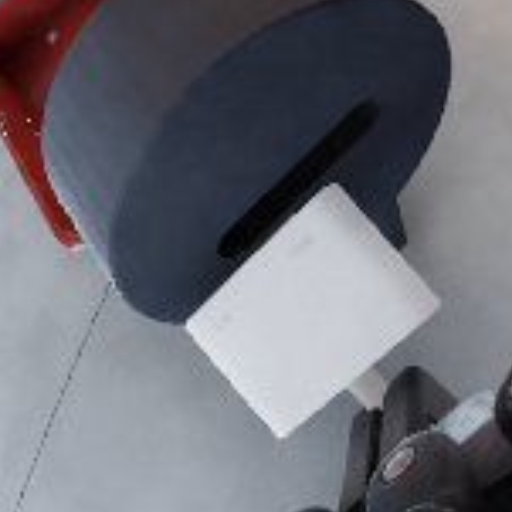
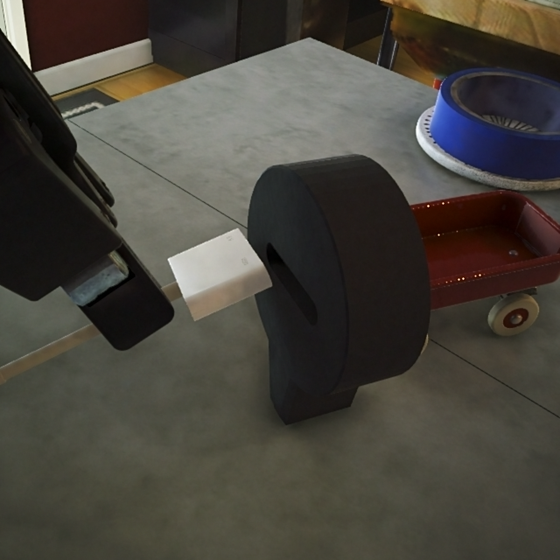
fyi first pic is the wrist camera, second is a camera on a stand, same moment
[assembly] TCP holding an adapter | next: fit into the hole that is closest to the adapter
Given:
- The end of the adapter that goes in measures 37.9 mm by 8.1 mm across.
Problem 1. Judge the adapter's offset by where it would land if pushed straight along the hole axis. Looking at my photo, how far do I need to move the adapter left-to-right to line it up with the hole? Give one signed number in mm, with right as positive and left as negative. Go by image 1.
+14.5 mm

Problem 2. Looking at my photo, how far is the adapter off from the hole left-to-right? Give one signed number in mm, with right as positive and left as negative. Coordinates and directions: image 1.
-14.5 mm

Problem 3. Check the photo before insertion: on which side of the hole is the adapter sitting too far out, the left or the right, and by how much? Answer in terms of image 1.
The left, 14.5 mm

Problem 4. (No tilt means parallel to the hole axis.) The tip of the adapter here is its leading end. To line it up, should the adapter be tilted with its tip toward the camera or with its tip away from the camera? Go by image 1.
Tilt it 19° with its tip away from the camera.

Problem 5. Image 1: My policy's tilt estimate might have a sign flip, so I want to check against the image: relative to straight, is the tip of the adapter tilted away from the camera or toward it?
The tip is tilted toward the camera.

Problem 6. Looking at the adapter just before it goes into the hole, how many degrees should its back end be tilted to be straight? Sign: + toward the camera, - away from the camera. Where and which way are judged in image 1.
+19°
